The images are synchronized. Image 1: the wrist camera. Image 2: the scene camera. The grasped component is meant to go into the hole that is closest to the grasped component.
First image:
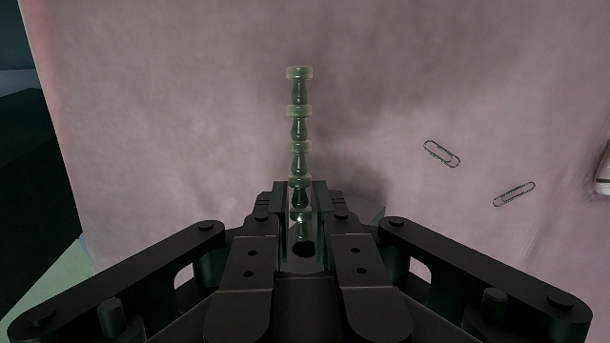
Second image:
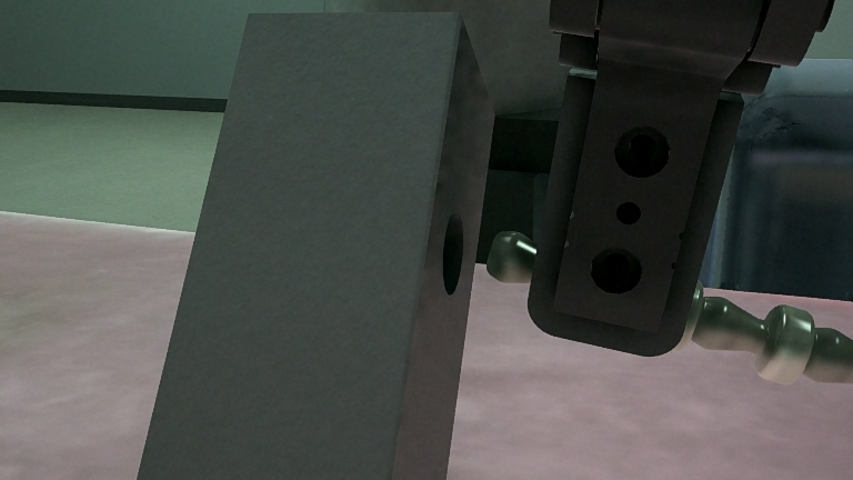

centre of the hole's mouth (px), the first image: (305, 248)
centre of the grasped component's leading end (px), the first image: (301, 239)
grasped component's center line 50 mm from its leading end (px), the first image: (300, 137)
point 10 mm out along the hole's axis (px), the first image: (305, 232)
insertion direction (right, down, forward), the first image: [-0.01, 0.89, 0.45]
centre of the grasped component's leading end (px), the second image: (490, 251)
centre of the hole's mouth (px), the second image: (453, 252)
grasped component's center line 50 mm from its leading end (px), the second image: (814, 349)
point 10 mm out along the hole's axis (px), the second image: (516, 257)
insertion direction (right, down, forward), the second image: [-0.96, -0.07, 0.26]
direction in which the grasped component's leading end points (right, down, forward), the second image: [-0.94, -0.29, 0.16]
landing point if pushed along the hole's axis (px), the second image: (456, 249)
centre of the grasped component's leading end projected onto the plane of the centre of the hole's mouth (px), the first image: (301, 248)
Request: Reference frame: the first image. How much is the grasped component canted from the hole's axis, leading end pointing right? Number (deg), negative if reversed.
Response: 1
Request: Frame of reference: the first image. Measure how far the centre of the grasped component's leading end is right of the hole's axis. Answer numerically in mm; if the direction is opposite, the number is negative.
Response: -1.9
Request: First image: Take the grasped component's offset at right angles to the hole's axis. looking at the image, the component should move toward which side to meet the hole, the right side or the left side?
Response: the right side
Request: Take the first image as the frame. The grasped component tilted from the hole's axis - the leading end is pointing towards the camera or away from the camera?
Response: towards
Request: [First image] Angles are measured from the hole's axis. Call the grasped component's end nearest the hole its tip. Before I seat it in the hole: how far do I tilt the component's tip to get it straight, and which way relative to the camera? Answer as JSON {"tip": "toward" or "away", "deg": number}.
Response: {"tip": "away", "deg": 14}
